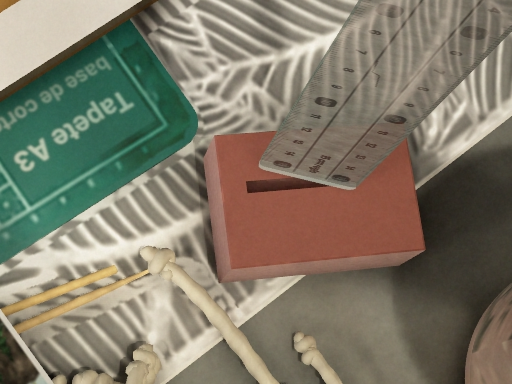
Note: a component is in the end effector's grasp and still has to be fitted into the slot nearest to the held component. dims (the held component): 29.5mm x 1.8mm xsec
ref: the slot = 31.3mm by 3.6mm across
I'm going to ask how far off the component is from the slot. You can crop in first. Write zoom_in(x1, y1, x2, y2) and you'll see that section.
zoom_in(190, 40, 410, 260)
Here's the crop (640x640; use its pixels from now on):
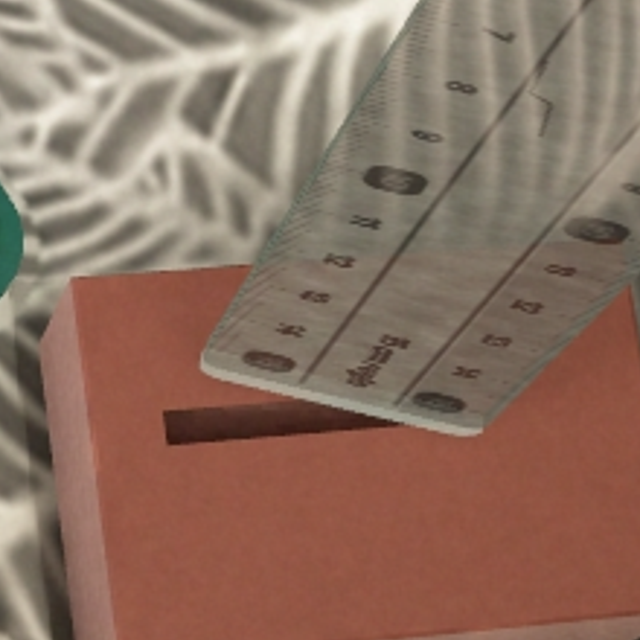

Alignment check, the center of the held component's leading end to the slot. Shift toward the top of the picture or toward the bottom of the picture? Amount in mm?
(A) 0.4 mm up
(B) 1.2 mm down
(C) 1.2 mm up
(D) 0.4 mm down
B

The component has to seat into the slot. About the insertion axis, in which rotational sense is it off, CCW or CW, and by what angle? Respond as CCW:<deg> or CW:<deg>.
CW:19

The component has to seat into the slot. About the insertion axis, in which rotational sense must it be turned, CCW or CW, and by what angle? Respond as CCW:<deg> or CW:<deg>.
CCW:19

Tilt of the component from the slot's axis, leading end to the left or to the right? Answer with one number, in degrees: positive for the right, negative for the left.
0

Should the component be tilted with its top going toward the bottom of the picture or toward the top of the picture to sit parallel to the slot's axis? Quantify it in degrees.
1° down
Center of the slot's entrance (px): (314, 415)
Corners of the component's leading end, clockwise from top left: (202, 357), (472, 422), (469, 438), (198, 374)
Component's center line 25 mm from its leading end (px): (397, 322)
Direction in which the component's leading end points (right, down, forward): [-0.18, 0.27, 0.95]
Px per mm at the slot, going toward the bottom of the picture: 9.5
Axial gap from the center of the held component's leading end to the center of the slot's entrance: 2.7 mm
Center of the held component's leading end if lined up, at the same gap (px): (320, 409)
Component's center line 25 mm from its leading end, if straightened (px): (396, 329)
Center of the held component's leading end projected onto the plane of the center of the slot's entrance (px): (330, 405)
